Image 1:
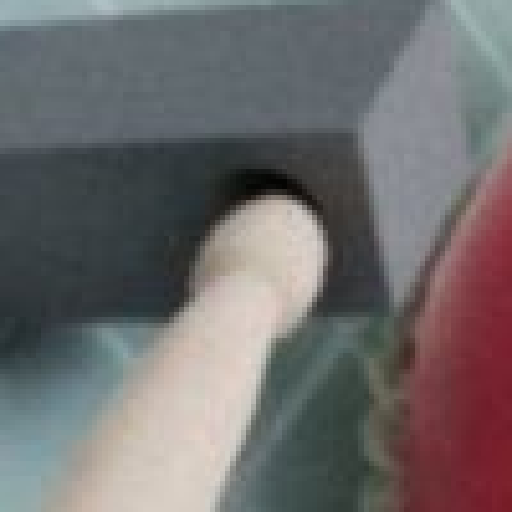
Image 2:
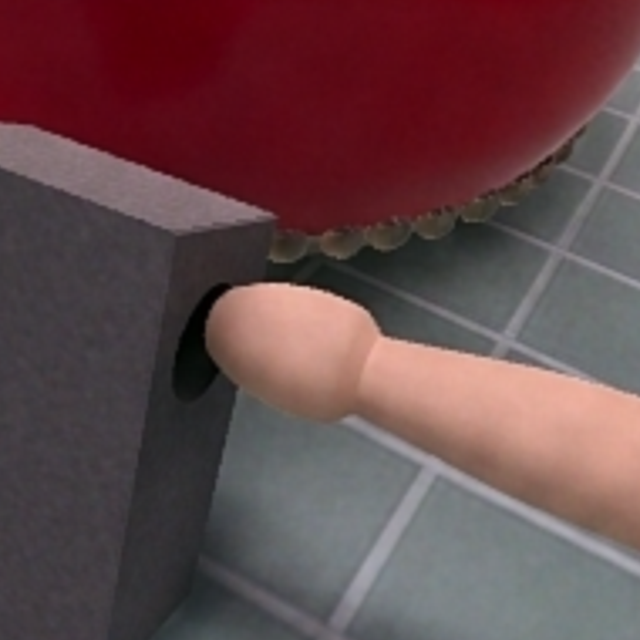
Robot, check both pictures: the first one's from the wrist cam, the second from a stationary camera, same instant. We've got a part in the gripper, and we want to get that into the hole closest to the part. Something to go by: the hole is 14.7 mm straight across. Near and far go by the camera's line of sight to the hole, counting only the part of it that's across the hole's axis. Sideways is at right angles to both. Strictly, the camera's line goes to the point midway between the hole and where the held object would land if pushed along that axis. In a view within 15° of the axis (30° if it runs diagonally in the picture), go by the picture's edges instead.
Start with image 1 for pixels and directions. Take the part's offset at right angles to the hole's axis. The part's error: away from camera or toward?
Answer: Toward the camera.

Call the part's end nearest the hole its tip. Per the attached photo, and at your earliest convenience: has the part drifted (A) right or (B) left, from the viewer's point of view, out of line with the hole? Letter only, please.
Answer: A

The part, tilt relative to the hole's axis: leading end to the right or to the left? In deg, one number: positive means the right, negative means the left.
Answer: -1

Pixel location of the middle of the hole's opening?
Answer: [262, 223]

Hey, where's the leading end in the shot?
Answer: [286, 221]

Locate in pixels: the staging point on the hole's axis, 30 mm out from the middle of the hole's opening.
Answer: [178, 363]

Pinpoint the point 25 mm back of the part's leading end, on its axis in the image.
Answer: [222, 338]

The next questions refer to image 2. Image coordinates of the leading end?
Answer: [215, 320]

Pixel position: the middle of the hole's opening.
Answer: [207, 344]

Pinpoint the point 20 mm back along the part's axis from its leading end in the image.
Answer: [380, 380]

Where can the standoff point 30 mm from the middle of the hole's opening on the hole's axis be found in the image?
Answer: [449, 439]

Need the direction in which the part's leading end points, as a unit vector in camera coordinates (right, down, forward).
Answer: [-0.93, -0.35, 0.12]

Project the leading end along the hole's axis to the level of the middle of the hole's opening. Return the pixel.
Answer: [210, 318]

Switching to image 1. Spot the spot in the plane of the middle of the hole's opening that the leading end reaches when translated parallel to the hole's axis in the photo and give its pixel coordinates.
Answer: [288, 218]

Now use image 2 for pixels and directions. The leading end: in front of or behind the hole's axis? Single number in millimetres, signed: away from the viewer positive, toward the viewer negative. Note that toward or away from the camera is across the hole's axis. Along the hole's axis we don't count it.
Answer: -2
